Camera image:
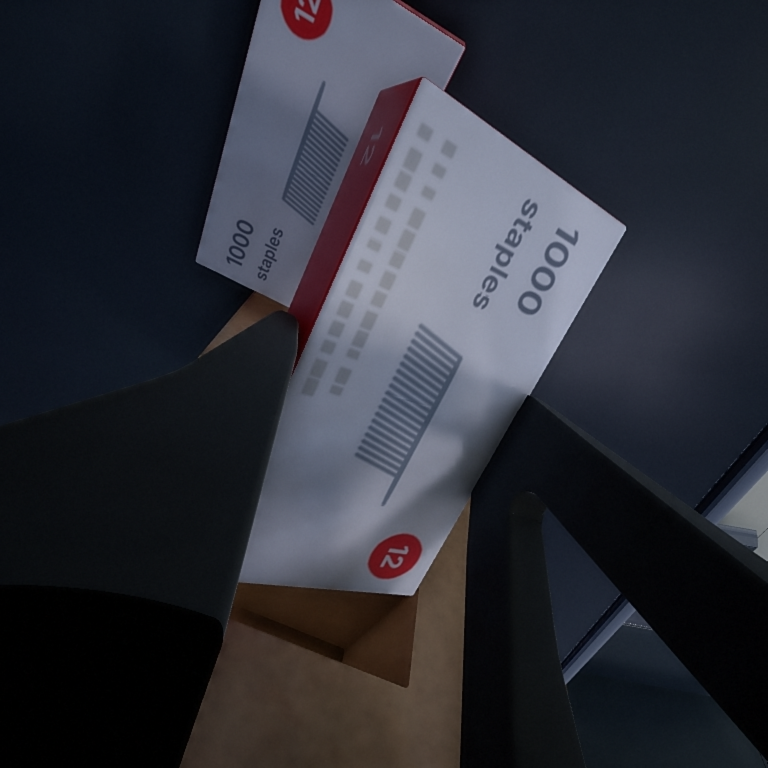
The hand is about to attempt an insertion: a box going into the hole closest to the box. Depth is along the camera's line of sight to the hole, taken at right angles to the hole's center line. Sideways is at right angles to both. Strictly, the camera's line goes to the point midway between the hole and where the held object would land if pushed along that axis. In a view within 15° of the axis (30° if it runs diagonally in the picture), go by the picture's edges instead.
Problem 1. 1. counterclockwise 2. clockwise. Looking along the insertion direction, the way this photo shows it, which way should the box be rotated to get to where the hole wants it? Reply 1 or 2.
2
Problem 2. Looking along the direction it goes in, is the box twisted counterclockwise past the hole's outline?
Yes.
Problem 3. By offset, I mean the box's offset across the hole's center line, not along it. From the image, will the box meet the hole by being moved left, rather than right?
No
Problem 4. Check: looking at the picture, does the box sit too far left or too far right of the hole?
Too far left
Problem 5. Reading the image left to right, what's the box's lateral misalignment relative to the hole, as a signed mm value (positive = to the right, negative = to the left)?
-3.2 mm
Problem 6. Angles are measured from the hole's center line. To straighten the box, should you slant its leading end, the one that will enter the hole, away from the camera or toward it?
away
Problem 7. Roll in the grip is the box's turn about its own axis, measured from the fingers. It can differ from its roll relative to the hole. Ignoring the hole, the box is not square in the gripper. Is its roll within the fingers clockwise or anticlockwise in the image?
Anticlockwise
